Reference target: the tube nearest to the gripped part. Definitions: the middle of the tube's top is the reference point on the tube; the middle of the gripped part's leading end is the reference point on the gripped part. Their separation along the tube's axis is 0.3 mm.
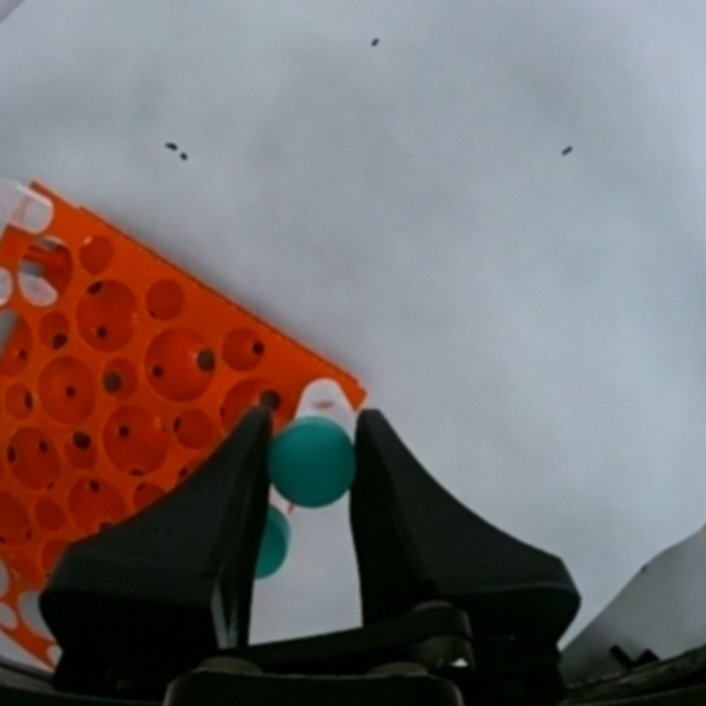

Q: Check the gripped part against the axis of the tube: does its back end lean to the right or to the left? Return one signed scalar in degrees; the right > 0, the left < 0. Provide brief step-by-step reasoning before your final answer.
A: Leading end at [311, 457]
10 mm back along its center line: [312, 467]
If it were straight, that would be at [311, 468]
The difference has a component of 0.4 px to the right
At about 4.4 px/mm, that's 0.4 / 4.4 = 0.1 mm
Its back end leans asin(0.1 / 10) = 1° that way, so its leading end points to the left
=> 1
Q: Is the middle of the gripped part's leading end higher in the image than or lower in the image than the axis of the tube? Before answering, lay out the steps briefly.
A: Leading end at [311, 457], tube at [326, 432]
Gap along the axis ≈ 0.3 mm
Pushed straight on, it lands at [311, 457]
Its miss has a component of 25.0 px toward the bottom of the picture
Scale that way ≈ 3.92 px/mm
Offset = 25.0 / 3.92 = 6.4 mm
=> Lower
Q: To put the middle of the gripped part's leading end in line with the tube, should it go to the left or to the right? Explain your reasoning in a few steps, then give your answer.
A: Leading end at [311, 457], tube at [326, 432]
Gap along the axis ≈ 0.3 mm
Pushed straight on, it lands at [311, 457]
Its miss has a component of 14.0 px to the left
Scale that way ≈ 4.05 px/mm
Offset = 14.0 / 4.05 = 3.5 mm
=> Right
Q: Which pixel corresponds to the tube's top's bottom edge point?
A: [325, 465]
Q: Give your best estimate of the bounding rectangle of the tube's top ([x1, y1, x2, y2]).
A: [291, 398, 359, 465]
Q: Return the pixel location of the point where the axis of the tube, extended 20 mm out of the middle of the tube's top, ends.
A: [328, 450]
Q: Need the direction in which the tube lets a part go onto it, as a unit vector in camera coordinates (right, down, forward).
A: [0.02, 0.02, 1.00]
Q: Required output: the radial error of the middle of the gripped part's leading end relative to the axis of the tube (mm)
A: 7.3 mm
